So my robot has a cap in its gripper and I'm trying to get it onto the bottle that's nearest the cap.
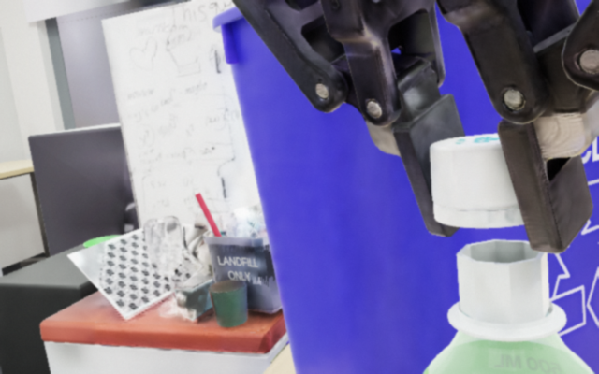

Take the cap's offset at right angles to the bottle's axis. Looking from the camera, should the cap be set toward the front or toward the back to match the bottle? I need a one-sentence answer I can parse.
It should be set toward the back.
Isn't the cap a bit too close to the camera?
Yes
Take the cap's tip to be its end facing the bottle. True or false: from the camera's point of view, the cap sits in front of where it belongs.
True
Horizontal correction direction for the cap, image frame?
right
